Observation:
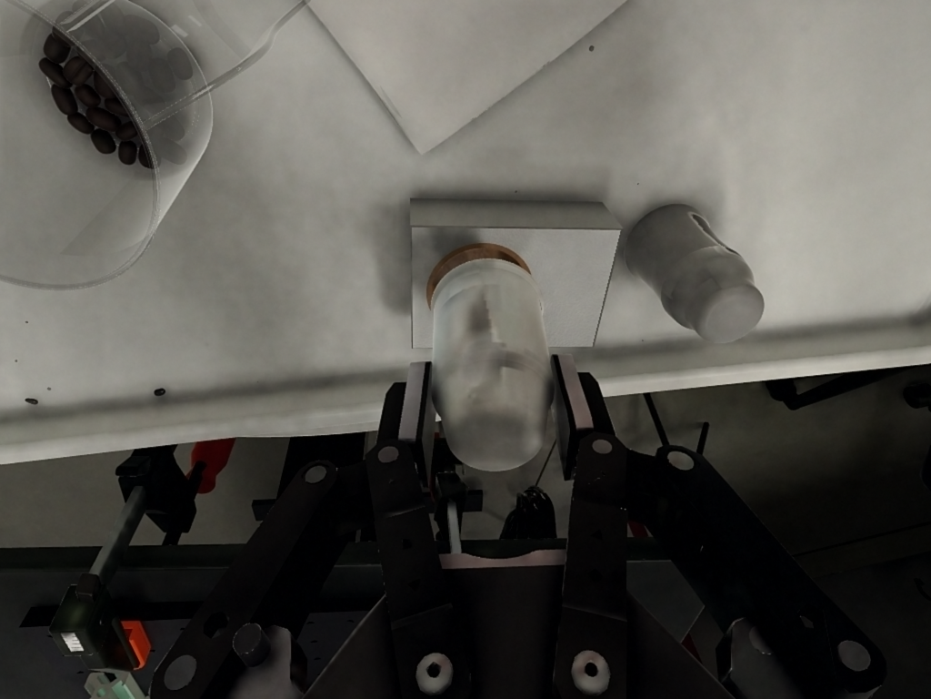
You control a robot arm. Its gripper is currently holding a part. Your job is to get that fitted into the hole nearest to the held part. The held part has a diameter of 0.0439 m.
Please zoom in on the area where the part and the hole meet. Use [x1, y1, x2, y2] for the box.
[310, 140, 670, 500]
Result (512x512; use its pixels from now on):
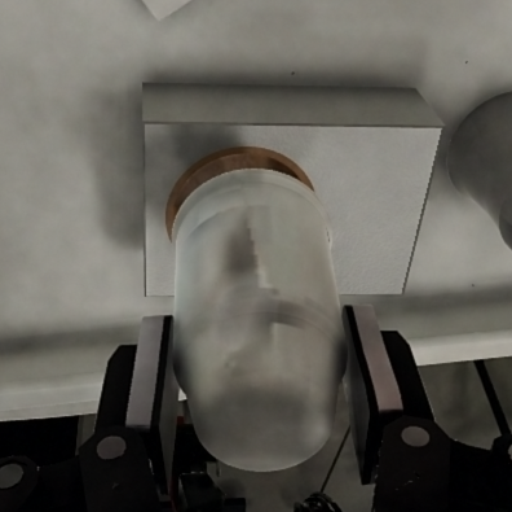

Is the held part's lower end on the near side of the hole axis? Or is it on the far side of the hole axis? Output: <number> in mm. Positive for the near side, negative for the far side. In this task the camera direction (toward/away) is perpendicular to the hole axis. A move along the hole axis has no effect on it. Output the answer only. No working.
13.4

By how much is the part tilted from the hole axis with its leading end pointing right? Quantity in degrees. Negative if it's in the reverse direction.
5

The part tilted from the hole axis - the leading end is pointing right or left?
right

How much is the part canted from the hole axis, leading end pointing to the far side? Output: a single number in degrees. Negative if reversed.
-1

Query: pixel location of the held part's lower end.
(251, 237)

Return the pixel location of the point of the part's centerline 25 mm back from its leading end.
(255, 293)

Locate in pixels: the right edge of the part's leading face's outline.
(330, 223)

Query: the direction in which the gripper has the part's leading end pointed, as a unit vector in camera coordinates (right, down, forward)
[-0.01, -0.62, 0.78]

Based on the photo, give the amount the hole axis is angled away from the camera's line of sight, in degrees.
31

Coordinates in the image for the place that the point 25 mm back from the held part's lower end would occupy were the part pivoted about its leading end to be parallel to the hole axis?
(263, 291)

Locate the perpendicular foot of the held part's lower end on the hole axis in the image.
(254, 277)

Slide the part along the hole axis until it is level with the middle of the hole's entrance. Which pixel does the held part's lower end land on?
(238, 180)
